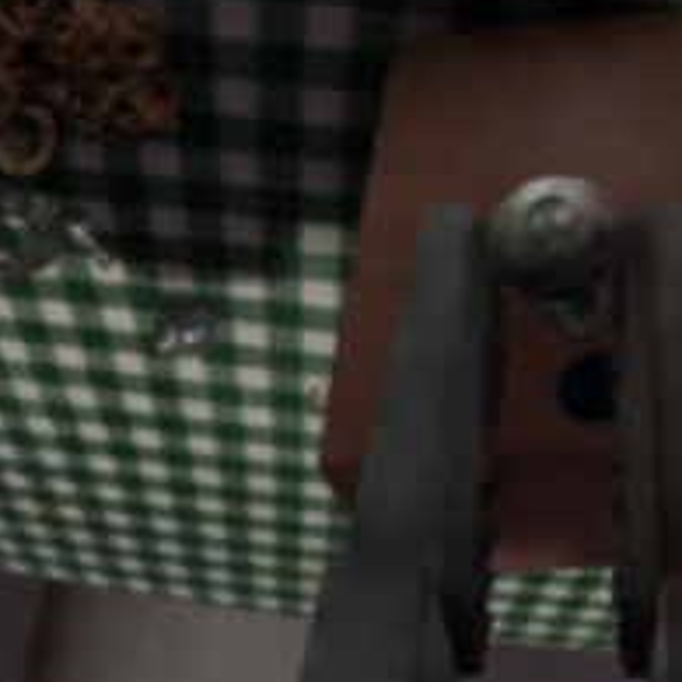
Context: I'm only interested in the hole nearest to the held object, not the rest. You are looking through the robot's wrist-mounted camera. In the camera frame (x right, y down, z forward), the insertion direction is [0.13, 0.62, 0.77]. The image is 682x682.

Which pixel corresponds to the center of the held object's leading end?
(575, 305)
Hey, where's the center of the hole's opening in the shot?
(596, 387)
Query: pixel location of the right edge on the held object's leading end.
(606, 298)
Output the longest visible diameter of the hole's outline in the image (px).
75 px
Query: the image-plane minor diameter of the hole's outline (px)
61 px
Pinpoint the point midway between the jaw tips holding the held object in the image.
(559, 268)
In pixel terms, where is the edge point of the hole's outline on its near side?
(603, 418)
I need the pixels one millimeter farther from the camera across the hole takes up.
7.7
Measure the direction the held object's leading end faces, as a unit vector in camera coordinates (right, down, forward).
[0.13, 0.49, 0.86]
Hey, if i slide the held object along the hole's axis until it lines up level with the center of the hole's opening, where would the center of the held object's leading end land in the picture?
(594, 389)
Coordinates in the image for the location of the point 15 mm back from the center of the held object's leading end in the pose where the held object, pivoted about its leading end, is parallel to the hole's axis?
(551, 200)
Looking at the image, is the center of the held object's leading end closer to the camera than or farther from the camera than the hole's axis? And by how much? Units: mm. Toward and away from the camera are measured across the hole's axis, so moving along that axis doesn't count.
Closer, 0.1 mm
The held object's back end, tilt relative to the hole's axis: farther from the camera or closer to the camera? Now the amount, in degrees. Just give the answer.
Closer, 9°
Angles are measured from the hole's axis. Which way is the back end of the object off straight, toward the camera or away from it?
Toward the camera, by 9°.
